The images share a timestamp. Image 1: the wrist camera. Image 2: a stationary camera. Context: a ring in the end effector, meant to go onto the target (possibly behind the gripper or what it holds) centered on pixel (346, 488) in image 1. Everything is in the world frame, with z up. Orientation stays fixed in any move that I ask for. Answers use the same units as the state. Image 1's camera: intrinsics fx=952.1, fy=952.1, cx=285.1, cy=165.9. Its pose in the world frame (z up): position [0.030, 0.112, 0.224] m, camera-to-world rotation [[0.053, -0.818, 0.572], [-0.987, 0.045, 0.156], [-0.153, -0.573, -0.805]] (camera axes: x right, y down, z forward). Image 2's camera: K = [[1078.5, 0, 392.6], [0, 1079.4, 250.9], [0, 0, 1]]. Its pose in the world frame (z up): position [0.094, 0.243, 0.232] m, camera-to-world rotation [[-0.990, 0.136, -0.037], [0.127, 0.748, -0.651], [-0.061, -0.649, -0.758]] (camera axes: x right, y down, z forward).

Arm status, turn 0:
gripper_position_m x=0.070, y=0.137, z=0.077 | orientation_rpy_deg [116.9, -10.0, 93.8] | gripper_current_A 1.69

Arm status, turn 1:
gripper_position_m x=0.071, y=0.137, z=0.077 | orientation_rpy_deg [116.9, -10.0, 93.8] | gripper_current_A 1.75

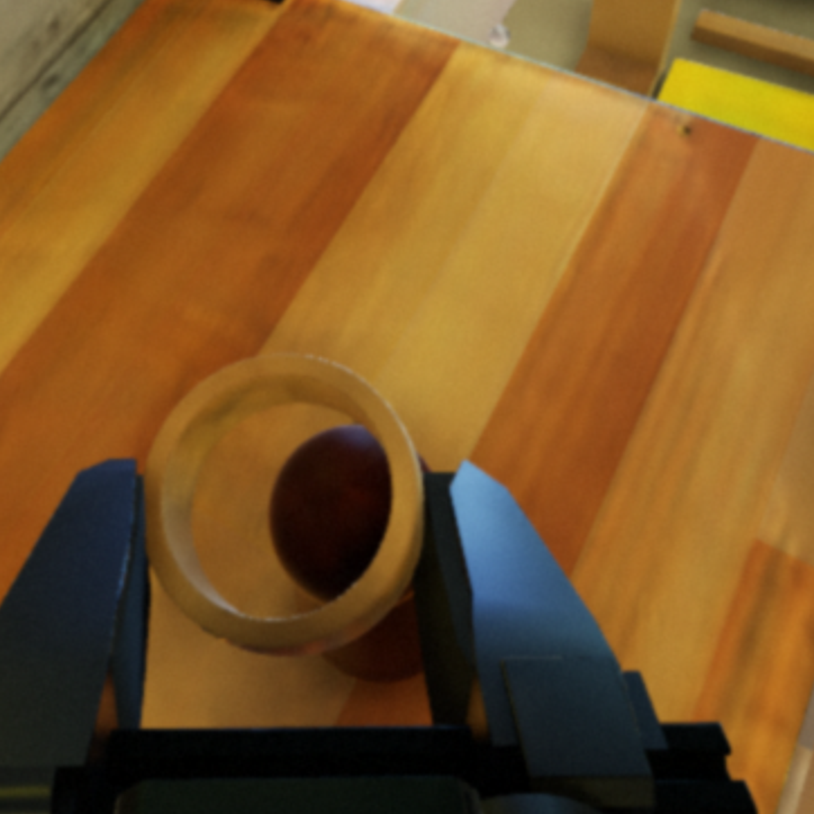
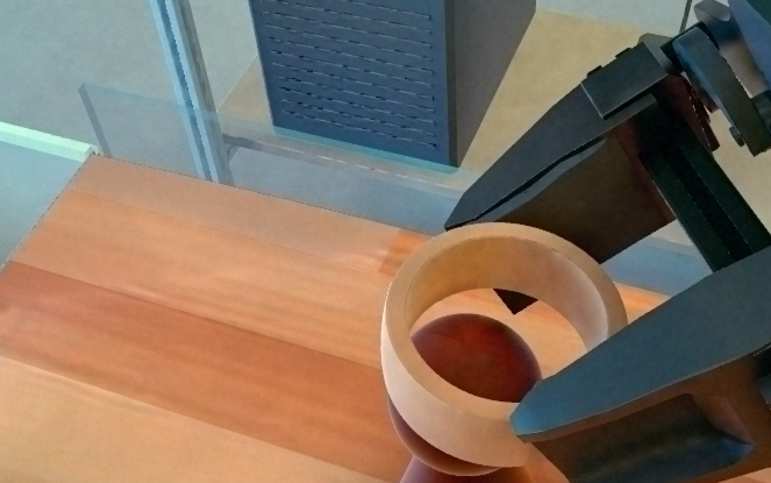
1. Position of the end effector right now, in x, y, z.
x=0.071, y=0.137, z=0.077

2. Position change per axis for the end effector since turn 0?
x=0.001, y=0.000, z=0.000

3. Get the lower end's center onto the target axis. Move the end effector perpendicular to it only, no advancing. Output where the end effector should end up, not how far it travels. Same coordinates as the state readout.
x=0.076, y=0.129, z=0.077

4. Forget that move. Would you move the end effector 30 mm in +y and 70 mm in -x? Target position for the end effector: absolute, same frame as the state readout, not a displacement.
x=0.001, y=0.167, z=0.077
